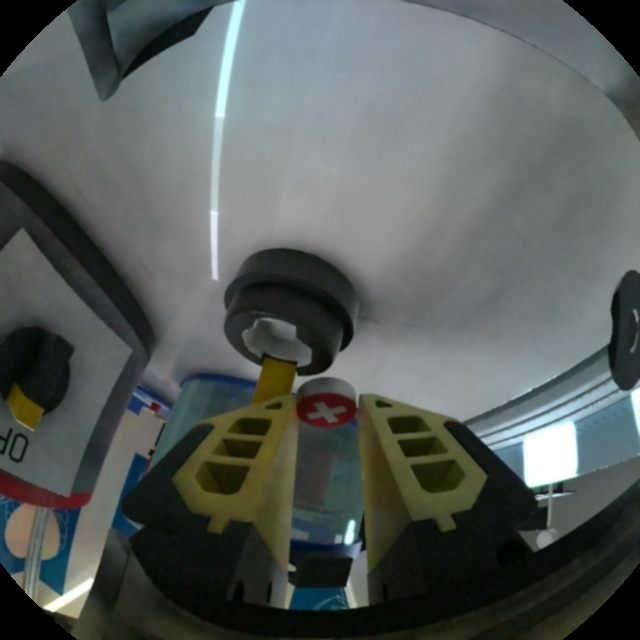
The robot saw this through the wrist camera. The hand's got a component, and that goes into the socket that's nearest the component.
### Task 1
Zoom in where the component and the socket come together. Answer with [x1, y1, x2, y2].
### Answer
[130, 190, 420, 480]
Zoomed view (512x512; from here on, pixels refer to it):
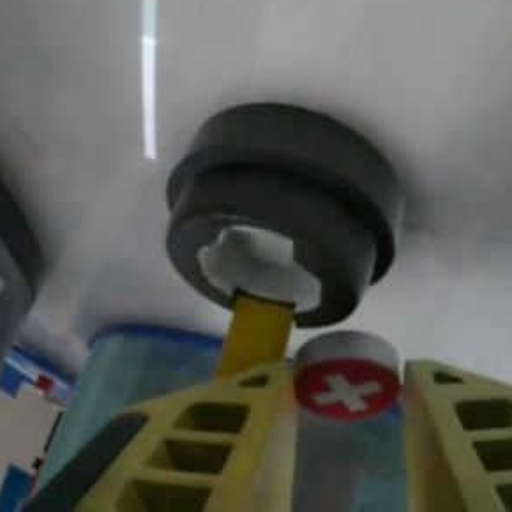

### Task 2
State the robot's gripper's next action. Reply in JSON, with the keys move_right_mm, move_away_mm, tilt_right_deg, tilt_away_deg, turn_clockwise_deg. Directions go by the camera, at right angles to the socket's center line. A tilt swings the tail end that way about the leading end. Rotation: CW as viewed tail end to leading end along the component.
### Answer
{"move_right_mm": -22.4, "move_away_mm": -10.4, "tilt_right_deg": -9, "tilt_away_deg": 17, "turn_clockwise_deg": 0}

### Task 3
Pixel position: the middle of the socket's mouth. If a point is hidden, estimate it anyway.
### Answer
(257, 276)

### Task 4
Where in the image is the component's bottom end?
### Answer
(346, 361)

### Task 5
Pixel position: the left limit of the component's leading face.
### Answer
(294, 354)

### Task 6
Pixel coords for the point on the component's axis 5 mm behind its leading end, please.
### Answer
(346, 381)

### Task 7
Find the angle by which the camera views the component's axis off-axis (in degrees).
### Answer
54°

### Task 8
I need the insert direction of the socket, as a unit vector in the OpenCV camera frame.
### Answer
[0.22, -0.78, 0.59]

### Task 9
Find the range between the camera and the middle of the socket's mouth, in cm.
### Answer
9.8 cm

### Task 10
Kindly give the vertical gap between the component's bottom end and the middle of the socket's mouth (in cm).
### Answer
0.81 cm

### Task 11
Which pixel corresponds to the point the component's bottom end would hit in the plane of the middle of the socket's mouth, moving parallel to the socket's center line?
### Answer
(354, 328)
